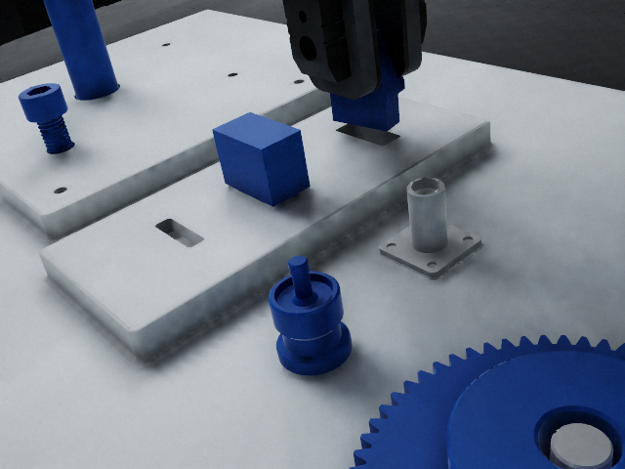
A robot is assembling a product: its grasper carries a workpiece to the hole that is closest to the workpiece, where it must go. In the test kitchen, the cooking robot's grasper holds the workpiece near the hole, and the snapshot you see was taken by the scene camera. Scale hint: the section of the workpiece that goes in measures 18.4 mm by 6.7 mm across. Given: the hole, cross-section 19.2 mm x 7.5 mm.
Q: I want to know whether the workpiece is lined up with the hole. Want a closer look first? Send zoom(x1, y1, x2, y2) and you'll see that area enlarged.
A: zoom(320, 60, 440, 180)
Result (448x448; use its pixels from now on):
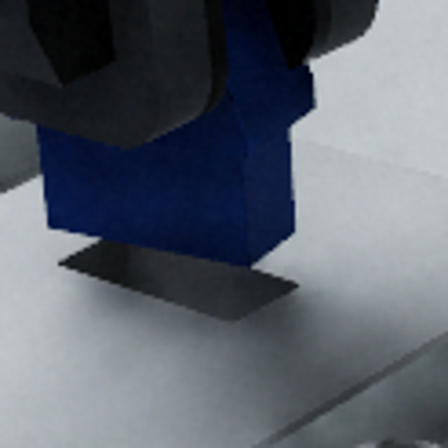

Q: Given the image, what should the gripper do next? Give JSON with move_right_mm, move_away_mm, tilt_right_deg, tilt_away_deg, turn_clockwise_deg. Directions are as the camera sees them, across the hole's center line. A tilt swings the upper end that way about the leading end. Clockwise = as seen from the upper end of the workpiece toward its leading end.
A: {"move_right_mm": 0.1, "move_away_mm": 0.2, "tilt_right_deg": -1, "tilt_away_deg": 1, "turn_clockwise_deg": 10}
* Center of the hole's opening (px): (176, 272)
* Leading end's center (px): (170, 229)
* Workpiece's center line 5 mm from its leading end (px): (164, 168)
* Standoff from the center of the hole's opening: 3.7 mm
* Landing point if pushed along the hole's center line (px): (175, 273)
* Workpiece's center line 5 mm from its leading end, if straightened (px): (162, 168)
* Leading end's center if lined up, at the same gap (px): (171, 228)
